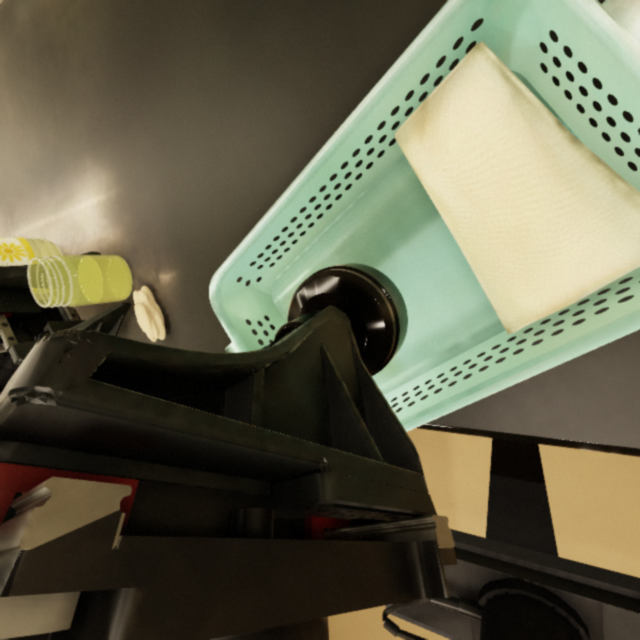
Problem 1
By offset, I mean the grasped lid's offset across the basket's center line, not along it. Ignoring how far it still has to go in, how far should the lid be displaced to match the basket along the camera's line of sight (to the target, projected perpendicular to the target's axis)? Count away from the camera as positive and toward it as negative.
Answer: -21 mm
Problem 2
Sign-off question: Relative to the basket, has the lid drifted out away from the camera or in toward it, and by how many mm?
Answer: Out away from the camera, 21 mm
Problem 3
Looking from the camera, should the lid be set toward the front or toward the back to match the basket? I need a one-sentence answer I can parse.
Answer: It should be set toward the front.
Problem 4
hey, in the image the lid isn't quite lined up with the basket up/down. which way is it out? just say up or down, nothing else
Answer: down
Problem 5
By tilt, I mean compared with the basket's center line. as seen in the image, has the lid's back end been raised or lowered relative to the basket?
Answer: it's been lowered.
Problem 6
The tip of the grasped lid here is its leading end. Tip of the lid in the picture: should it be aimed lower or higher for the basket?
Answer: lower
